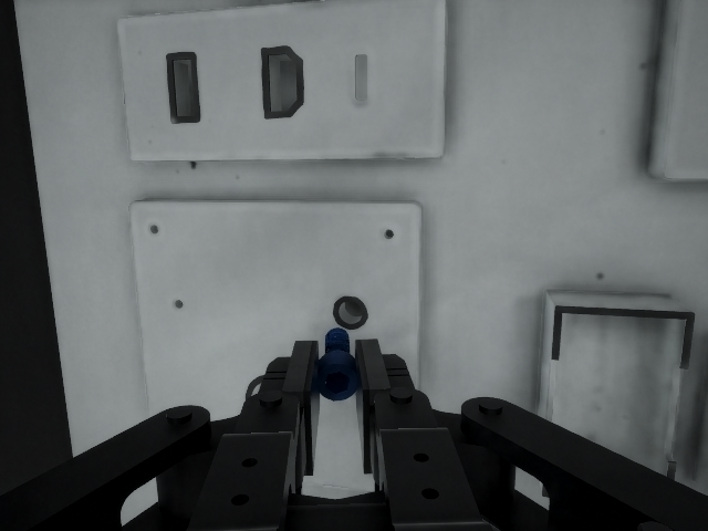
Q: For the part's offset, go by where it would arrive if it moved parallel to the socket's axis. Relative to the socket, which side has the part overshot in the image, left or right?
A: Left
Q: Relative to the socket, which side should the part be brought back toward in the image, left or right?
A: Right
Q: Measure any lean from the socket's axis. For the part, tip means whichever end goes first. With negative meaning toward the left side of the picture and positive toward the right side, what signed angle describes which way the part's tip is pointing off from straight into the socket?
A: -14°
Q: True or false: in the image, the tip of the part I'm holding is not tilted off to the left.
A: False
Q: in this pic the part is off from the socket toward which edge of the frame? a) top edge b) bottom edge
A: b
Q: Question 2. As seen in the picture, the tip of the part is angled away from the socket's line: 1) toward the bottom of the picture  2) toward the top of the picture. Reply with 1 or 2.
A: 2
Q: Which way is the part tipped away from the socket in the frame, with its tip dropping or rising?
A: rising
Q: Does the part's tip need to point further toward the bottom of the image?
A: Yes
